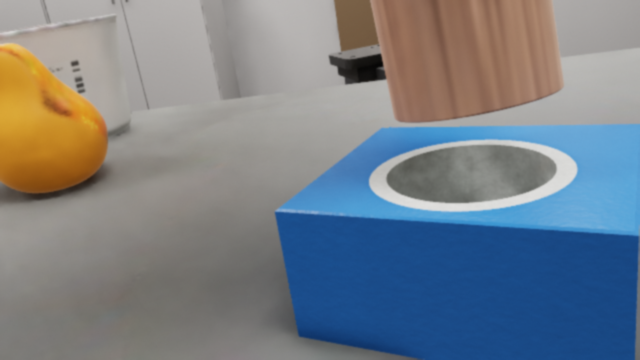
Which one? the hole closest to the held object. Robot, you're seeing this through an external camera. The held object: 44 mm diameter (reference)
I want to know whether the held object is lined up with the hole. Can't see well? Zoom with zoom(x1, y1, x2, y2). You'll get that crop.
zoom(320, 0, 640, 320)
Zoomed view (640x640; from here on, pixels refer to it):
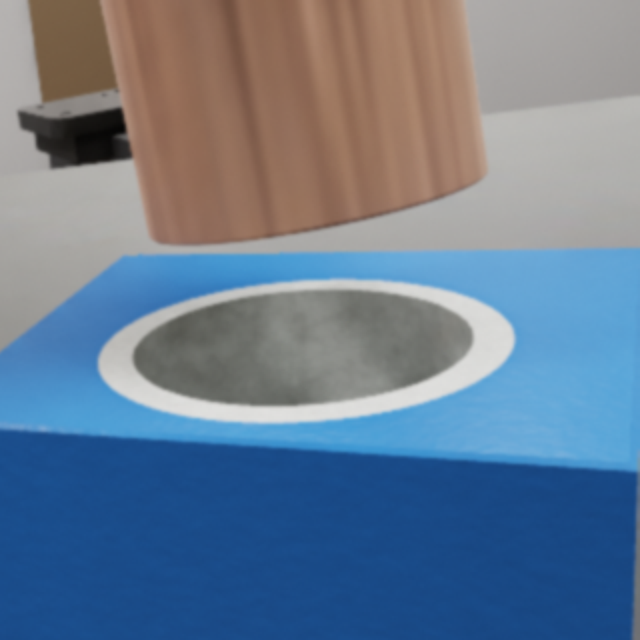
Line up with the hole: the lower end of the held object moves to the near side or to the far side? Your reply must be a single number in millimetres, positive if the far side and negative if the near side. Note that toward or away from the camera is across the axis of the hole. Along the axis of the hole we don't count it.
-2.7
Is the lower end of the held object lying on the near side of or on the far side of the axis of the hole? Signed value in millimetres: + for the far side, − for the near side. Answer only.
2.7
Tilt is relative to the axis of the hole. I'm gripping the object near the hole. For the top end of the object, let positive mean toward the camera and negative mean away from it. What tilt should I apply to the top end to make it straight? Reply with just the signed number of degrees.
6
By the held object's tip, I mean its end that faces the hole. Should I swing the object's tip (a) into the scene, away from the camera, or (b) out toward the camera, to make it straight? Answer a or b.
a
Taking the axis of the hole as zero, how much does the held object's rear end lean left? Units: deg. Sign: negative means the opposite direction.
6
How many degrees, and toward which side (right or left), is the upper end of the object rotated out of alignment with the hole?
6° to the left
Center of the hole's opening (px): (296, 340)
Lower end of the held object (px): (312, 204)
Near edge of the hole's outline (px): (299, 405)
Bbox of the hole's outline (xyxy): [133, 289, 472, 405]
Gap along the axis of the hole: 18.3 mm
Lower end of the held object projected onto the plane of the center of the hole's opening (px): (320, 332)
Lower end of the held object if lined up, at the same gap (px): (287, 211)
